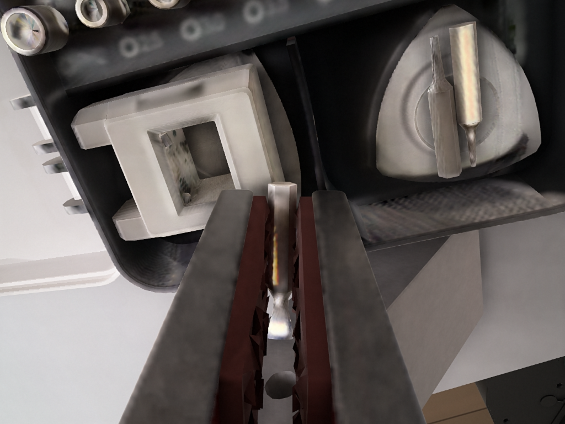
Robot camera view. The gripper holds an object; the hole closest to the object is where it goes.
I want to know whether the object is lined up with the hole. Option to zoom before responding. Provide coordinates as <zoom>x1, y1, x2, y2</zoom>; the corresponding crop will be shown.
<zoom>150, 114, 460, 424</zoom>
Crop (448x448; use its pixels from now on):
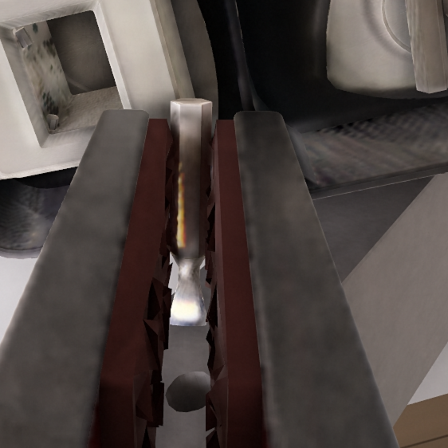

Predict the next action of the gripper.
Swing the object's rear end 17° left and 9° toward the camera, pivoting on its leading end. Move the object 2.2 mm left and 1.7 mm toward the camera. Then push it straight in.

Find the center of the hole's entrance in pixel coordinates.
[190, 391]

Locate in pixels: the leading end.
[188, 324]

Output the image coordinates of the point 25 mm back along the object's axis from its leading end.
[191, 121]

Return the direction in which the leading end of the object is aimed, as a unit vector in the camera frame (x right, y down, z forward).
[-0.02, 0.97, 0.24]

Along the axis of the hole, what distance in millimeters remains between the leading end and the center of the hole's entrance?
8.5 mm

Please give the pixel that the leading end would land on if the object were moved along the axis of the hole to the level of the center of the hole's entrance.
[204, 375]
